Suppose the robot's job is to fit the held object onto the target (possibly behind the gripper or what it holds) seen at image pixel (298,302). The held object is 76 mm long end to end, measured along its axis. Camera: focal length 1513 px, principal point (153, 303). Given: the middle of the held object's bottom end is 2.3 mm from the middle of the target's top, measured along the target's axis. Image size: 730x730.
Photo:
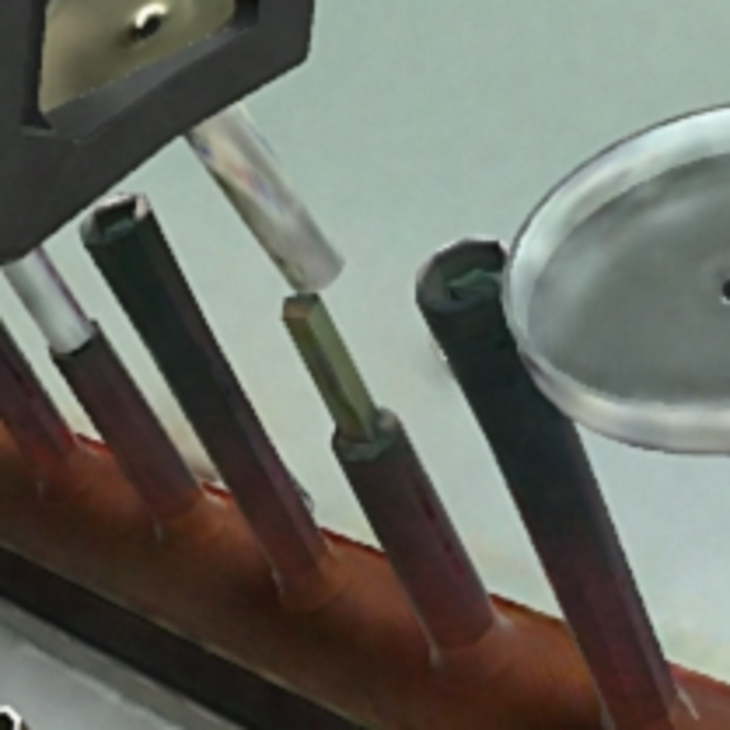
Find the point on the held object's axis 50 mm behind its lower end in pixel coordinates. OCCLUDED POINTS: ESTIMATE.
(195, 95)
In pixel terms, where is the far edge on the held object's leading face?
(307, 252)
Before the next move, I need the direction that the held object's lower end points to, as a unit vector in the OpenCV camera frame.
[0.50, 0.62, 0.60]
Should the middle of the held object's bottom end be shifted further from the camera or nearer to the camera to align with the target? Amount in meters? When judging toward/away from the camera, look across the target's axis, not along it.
nearer, 0.004 m
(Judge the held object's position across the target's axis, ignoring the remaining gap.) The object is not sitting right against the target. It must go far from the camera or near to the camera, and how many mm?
Near to the camera, by 4 mm.
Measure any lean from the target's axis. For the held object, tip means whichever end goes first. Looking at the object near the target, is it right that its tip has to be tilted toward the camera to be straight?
Yes
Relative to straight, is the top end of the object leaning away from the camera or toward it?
It leans 4 degrees toward the camera.
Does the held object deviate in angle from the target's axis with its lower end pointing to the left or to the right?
right
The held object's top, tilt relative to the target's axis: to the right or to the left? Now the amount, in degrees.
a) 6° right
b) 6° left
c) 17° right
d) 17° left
b
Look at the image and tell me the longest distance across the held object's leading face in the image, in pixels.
62 px
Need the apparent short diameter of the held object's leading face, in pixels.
39 px
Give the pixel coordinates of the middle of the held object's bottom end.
(316, 270)
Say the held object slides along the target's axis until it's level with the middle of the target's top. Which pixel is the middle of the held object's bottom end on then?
(320, 278)
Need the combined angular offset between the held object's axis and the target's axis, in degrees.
7°
